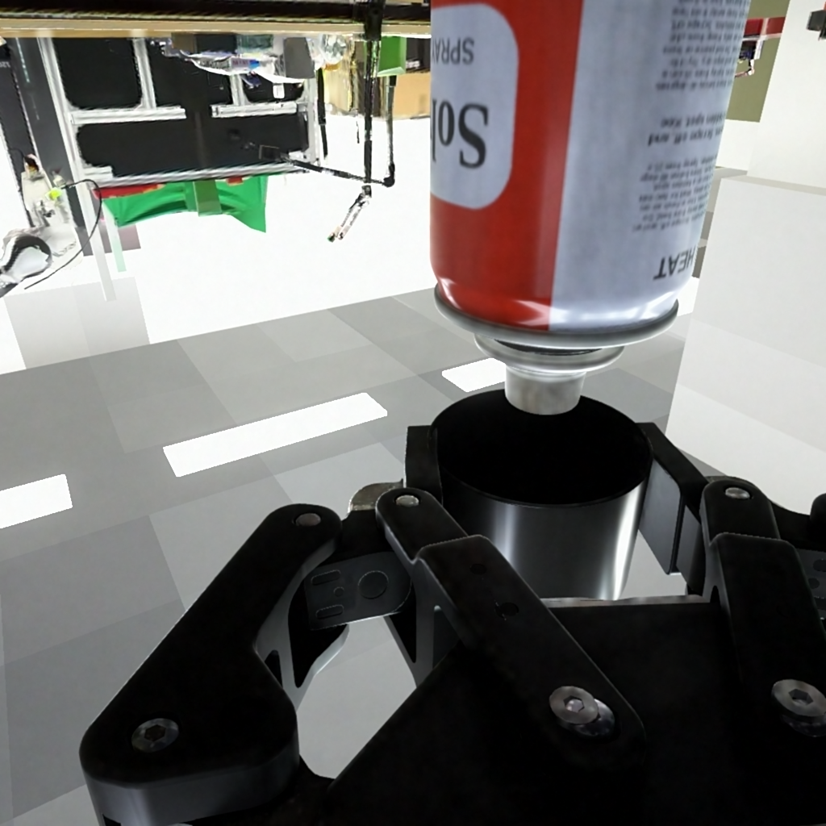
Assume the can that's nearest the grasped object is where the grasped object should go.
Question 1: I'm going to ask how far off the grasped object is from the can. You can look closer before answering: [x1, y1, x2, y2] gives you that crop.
[400, 290, 730, 620]
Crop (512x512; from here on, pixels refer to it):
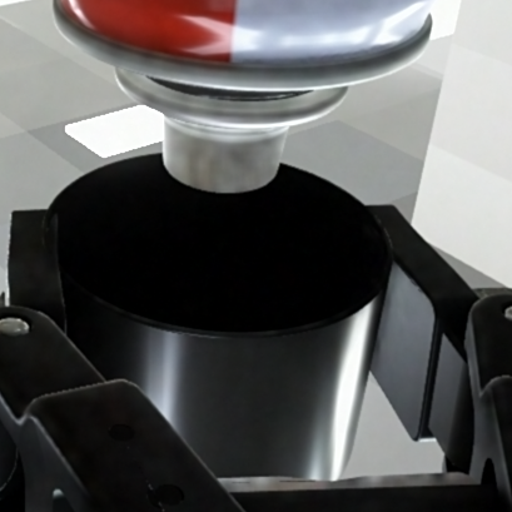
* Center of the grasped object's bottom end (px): (213, 229)
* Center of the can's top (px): (220, 168)
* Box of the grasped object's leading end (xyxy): [42, 150, 392, 335]
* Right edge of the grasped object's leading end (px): (392, 247)
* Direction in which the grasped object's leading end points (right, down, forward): [-0.02, -0.87, -0.50]
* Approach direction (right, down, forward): [0.00, -0.87, -0.49]
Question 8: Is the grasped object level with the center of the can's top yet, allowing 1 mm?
No
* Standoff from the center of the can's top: 10.7 mm
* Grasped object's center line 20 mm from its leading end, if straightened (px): (202, 333)
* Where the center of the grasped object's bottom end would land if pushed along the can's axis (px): (219, 168)
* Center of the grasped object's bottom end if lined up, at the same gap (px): (213, 229)
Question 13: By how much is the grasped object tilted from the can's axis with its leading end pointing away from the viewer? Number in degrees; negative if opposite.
-0.5
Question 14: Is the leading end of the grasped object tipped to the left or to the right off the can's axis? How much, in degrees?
0.7° left
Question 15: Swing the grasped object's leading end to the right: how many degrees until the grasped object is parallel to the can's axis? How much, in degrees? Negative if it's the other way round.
0.7
